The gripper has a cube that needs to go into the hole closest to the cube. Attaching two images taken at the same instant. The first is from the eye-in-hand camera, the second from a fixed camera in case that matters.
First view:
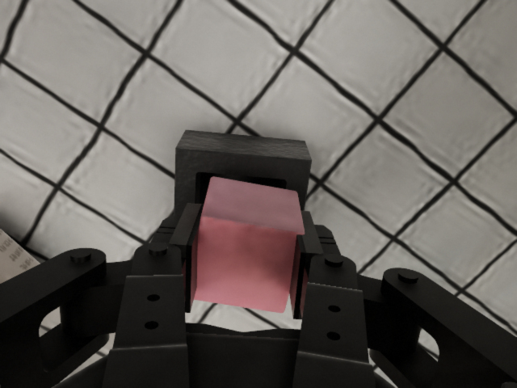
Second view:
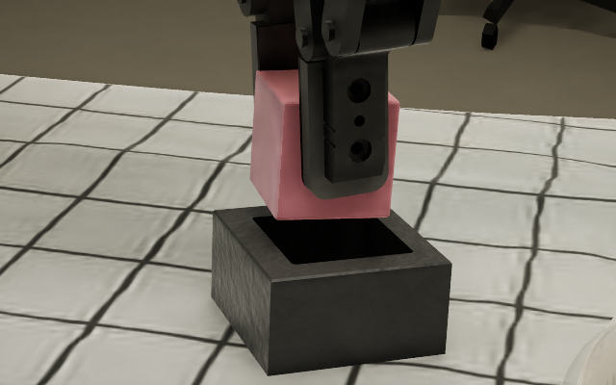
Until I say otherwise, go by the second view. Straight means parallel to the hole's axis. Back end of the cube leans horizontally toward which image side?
Right
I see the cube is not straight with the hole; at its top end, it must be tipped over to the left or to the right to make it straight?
It must be tipped to the left.
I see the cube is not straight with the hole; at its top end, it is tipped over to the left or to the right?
It is tipped to the right.
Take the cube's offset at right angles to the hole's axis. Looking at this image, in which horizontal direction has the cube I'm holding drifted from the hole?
To the left.
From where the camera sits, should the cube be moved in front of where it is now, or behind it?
in front
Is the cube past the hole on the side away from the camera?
Yes
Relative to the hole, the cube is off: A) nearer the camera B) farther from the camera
B
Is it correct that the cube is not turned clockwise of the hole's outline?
No
